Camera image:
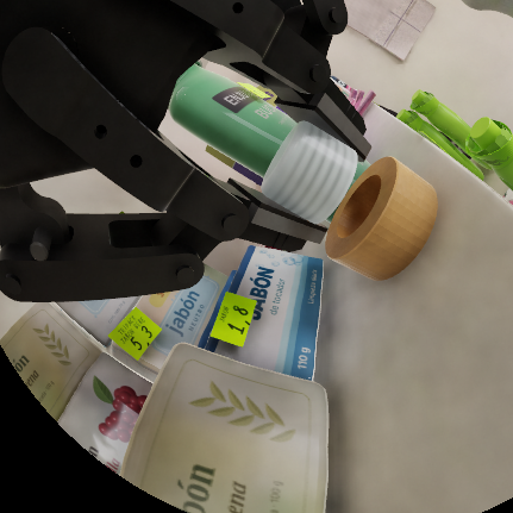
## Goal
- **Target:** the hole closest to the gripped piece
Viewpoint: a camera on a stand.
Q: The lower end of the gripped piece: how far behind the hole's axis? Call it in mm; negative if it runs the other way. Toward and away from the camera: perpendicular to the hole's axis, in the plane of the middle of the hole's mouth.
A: -13.7
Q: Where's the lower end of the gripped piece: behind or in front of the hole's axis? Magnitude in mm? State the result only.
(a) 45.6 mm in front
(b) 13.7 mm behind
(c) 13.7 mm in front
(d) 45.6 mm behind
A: c
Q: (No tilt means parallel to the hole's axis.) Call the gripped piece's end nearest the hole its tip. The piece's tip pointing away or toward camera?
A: away
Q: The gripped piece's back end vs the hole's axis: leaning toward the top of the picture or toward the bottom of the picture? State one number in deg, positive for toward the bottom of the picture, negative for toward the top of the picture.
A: 3
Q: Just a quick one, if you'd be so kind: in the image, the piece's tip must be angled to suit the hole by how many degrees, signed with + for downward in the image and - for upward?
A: +3°
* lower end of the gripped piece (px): (332, 186)
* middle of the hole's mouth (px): (357, 205)
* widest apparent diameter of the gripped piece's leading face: 84 px
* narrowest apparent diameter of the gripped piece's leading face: 27 px
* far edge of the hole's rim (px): (348, 199)
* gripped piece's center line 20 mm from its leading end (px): (284, 158)
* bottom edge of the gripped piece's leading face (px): (311, 222)
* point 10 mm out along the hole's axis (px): (338, 193)
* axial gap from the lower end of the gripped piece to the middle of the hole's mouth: 17.0 mm
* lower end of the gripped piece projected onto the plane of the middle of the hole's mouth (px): (369, 209)
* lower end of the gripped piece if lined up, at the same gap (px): (325, 184)
